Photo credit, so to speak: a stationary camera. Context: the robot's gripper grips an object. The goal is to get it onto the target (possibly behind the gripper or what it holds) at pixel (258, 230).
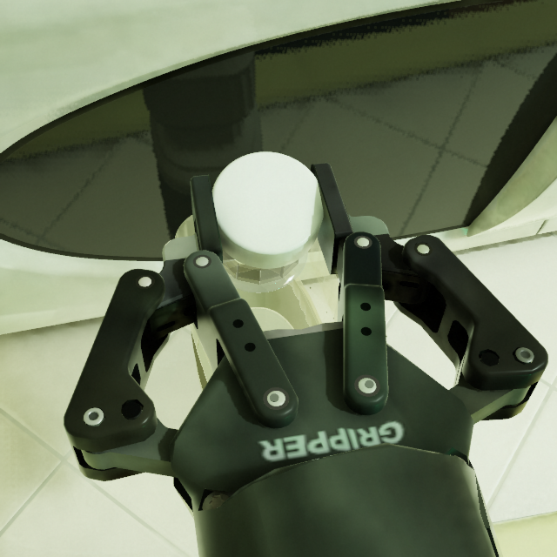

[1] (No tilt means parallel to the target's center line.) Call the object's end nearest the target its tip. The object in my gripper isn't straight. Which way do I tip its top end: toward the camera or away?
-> Away from the camera.
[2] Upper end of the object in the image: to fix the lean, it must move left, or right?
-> left
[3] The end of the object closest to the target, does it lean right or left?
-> It leans left.
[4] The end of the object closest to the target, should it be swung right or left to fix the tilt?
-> It should be swung right.
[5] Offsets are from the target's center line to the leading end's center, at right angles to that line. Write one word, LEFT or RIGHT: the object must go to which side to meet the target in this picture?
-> LEFT
